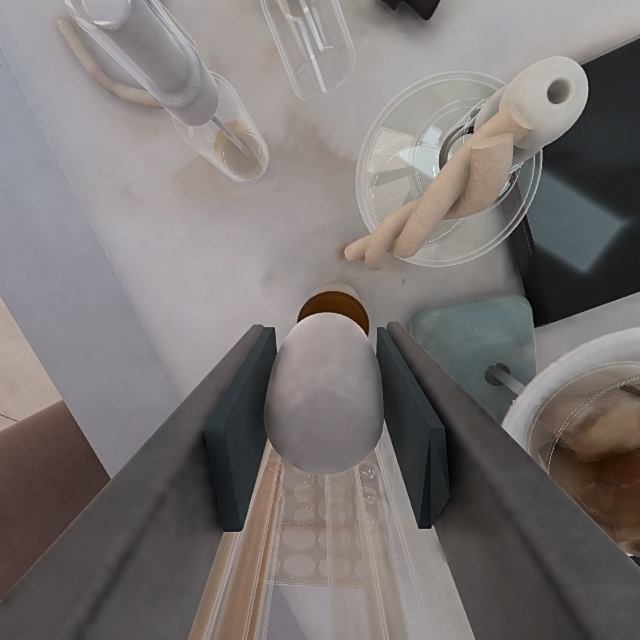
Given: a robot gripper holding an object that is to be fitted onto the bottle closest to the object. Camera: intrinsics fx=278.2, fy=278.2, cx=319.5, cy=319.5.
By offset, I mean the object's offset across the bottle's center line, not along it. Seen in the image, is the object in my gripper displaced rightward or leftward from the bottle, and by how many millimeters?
Leftward, 1.9 mm
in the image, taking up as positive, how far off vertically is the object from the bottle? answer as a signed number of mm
-2.9 mm
